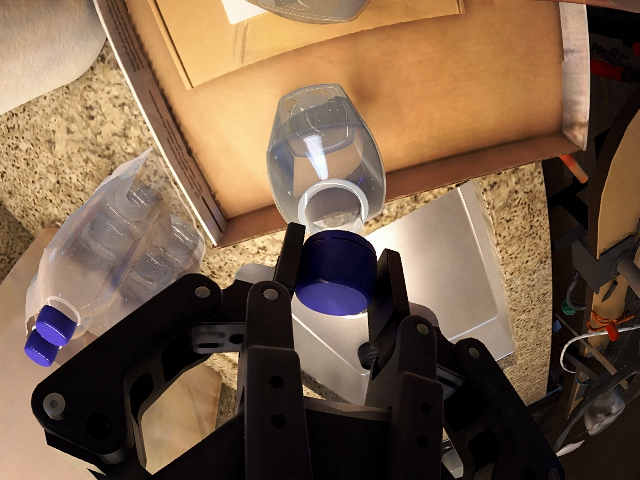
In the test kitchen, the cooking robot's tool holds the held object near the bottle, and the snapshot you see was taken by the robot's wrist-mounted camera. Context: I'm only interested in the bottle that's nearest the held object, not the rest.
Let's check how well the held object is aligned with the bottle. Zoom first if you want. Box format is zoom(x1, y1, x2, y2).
zoom(230, 180, 390, 340)
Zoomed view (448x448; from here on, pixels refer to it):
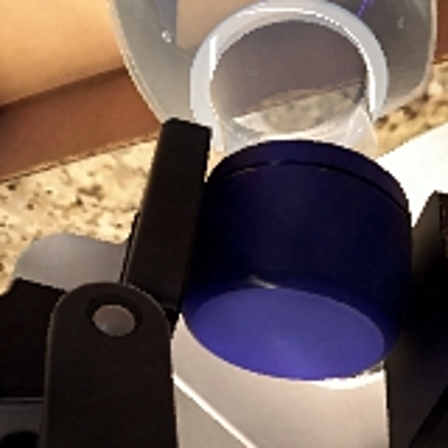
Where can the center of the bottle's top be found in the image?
(301, 153)
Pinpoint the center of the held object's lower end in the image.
(307, 203)
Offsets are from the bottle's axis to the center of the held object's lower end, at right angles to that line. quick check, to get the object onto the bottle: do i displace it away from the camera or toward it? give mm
toward the camera, 3 mm
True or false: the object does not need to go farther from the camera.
True
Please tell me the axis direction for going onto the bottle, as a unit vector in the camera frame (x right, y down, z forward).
[-0.06, -0.60, 0.80]
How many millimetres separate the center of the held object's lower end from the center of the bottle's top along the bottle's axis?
8 mm
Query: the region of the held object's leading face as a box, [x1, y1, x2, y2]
[204, 135, 410, 260]
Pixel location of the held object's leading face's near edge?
(288, 134)
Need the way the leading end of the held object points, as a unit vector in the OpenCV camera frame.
[0.15, -0.78, 0.61]
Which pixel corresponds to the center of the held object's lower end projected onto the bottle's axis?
(306, 186)
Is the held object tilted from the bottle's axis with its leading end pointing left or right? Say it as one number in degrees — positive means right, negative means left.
14
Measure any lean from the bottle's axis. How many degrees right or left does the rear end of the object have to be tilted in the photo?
14° right.
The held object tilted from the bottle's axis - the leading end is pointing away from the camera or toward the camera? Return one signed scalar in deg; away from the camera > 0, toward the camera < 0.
-13
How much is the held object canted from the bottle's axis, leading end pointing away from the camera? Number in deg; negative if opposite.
-13
